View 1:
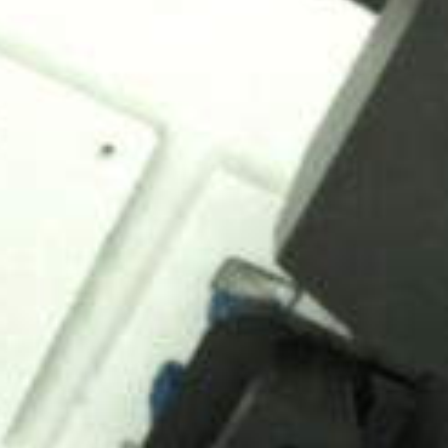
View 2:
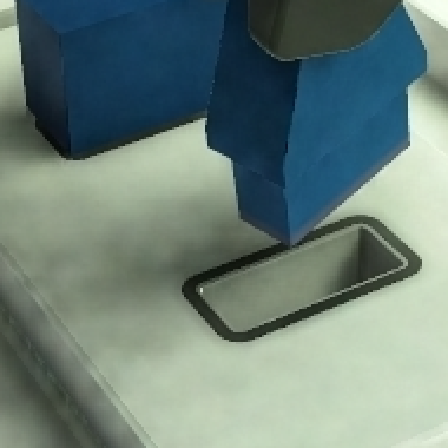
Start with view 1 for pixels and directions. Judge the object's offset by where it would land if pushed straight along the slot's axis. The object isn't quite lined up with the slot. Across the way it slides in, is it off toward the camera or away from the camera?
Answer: toward

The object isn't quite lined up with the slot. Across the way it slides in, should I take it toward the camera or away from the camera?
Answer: away

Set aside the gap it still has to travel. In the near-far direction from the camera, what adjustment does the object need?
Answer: Move it farther from the camera.

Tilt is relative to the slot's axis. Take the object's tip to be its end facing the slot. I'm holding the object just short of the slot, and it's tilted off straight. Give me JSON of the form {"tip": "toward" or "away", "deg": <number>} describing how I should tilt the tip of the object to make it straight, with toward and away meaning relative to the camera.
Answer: {"tip": "away", "deg": 2.3}

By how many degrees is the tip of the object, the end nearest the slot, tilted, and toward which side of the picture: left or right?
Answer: 7.7° to the left

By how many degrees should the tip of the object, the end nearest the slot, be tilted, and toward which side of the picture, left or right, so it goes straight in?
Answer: 7.7° to the right

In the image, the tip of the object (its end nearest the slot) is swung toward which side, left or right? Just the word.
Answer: left

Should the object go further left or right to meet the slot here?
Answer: right

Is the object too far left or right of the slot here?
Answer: left

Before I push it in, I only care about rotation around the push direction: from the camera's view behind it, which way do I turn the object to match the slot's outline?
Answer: Clockwise

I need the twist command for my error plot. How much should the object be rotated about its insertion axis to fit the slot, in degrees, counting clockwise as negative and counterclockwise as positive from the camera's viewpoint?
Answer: -16.3°
